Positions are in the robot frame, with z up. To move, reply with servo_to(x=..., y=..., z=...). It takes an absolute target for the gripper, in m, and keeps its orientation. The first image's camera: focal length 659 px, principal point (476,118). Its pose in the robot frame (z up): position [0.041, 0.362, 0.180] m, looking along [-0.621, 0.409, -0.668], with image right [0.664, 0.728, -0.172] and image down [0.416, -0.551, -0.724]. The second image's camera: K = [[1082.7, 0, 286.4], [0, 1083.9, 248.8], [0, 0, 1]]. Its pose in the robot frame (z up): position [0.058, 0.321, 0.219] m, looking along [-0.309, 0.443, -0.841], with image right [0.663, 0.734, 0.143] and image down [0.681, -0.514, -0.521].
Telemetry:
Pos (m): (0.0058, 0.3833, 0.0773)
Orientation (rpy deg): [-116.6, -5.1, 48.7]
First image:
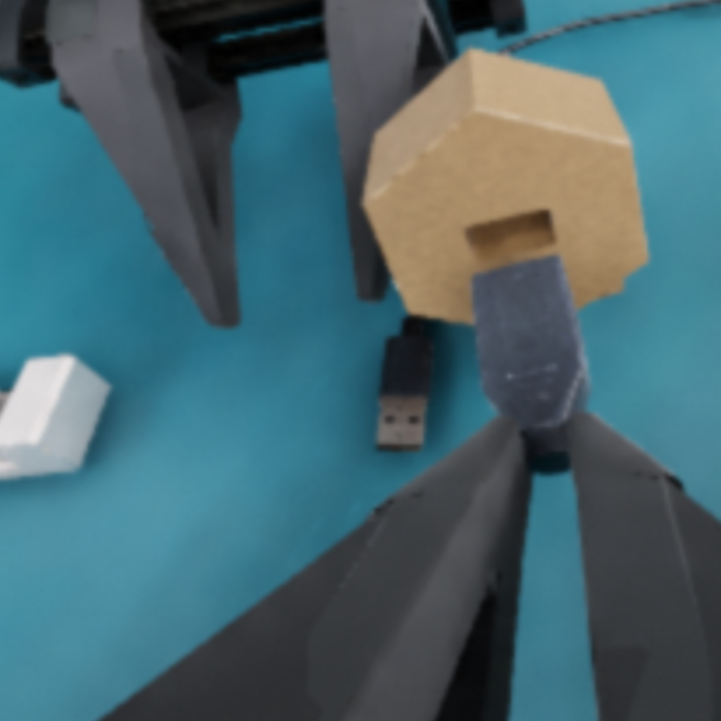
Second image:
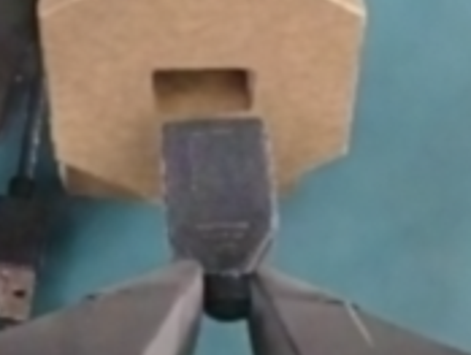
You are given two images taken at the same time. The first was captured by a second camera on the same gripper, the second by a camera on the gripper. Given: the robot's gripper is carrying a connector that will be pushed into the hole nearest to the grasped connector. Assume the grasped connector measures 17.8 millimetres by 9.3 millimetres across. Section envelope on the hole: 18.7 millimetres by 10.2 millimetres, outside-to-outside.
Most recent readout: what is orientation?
[-116.6, -5.1, 48.7]

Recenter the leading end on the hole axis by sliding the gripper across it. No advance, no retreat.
servo_to(x=0.0060, y=0.3826, z=0.0746)

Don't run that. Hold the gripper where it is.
servo_to(x=0.0058, y=0.3833, z=0.0773)
